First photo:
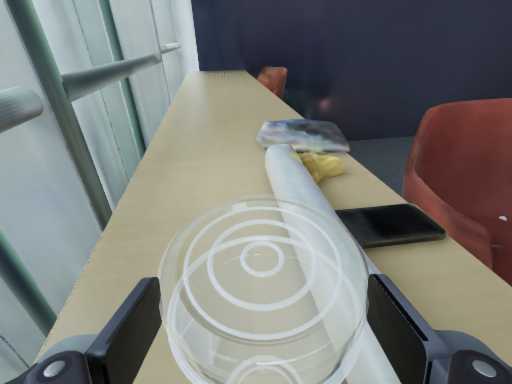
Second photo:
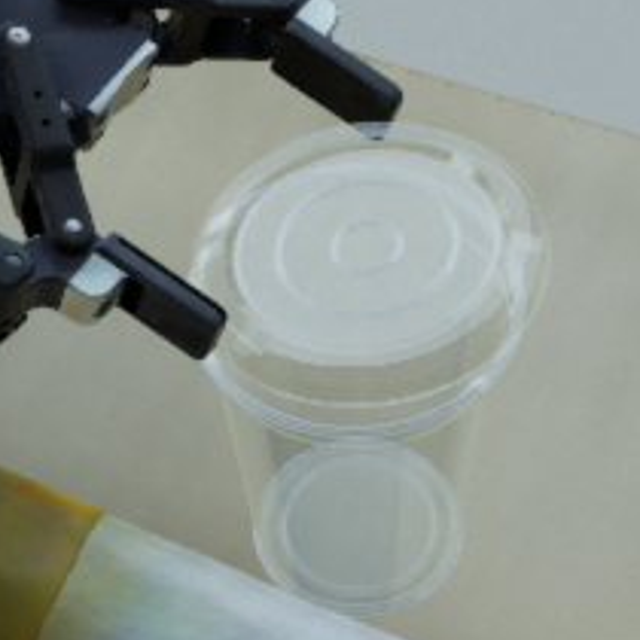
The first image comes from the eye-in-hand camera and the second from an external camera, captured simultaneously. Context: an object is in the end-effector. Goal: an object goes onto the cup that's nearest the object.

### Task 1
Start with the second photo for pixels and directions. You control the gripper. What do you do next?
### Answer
Tilt the object's upper end 6.1 degrees right and 3.9 degrees toward the camera, pivoting on its bottom. Move the object 4.2 mm left and 1.7 mm away from the camera. Then slide it straight on.
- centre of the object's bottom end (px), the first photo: (262, 268)
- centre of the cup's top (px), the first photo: (264, 294)
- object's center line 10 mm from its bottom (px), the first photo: (262, 255)
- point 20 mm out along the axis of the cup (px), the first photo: (264, 265)
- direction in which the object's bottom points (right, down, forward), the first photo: [0.02, 0.79, 0.61]
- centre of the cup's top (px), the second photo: (355, 293)
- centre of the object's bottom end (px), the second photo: (370, 267)
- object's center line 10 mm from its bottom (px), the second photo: (366, 242)
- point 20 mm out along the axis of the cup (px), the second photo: (354, 247)
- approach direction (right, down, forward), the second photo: [-0.02, 0.63, 0.77]
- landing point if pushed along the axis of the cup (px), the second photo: (370, 298)
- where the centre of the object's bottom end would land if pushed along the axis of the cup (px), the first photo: (262, 287)

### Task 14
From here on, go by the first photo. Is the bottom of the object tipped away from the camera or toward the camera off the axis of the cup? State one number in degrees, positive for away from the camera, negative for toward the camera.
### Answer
7.2

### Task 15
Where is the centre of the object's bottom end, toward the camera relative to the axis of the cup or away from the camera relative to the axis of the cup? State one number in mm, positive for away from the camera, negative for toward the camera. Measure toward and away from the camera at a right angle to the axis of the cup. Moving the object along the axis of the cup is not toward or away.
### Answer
4.4

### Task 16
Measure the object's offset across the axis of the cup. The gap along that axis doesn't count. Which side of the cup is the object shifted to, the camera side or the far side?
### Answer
The far side, 4.4 mm.
